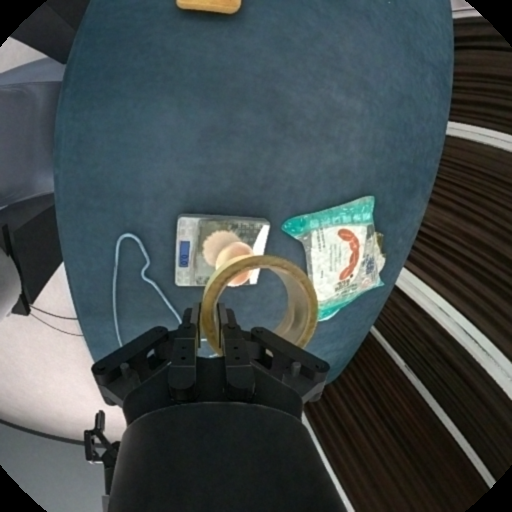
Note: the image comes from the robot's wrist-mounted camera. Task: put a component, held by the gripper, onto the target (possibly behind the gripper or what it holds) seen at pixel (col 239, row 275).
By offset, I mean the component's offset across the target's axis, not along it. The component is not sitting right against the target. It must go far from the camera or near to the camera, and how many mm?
Near to the camera, by 3.5 mm.
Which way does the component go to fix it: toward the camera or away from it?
Toward the camera, 3.5 mm.
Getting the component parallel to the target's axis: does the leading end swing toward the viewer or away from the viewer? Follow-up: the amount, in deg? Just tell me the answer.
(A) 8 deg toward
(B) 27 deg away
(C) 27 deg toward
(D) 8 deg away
C
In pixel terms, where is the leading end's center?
(251, 303)
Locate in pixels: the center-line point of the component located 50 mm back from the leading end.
(263, 316)
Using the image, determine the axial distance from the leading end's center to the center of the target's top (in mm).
50.7 mm
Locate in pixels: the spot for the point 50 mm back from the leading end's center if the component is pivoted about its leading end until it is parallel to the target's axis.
(267, 337)
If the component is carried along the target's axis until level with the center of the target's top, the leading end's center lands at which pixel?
(240, 277)
